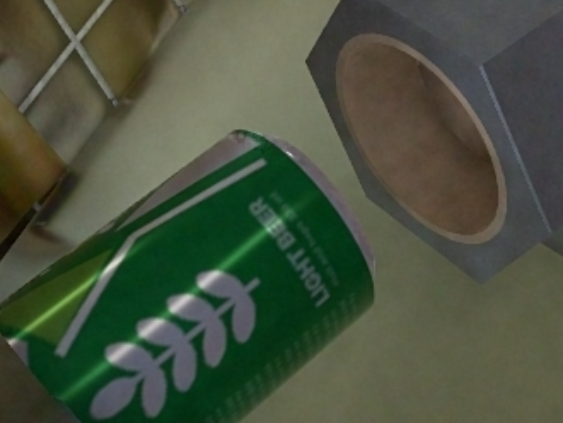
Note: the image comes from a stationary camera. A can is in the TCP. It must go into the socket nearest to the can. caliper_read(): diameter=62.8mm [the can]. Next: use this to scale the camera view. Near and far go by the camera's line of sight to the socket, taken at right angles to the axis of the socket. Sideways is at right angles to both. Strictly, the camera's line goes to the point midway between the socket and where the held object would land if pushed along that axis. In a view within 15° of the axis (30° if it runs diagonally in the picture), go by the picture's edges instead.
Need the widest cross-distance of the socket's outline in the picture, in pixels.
223 px
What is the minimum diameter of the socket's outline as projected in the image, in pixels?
108 px
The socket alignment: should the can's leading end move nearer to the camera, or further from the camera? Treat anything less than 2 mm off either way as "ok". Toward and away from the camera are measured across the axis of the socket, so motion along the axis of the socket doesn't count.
nearer
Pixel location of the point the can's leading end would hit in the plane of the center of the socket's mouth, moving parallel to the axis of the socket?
[405, 143]
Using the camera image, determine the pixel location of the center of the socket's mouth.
[416, 140]
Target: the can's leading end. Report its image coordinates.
[316, 206]
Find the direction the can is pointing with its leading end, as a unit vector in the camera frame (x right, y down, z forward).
[0.74, -0.53, 0.41]
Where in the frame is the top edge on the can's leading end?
[260, 134]
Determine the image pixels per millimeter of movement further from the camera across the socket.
1.7
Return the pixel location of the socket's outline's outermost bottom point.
[481, 232]
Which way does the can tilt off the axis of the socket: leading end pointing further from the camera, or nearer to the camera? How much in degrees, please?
nearer, 5.3°
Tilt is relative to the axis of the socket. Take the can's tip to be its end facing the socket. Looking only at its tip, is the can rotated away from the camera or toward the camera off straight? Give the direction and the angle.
Toward the camera, 5.3°
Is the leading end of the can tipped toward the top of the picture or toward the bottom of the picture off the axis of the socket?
up
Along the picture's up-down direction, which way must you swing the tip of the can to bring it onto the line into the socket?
Downward
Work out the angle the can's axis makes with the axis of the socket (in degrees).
6.3°
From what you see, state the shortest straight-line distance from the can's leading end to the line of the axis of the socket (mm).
6.7 mm
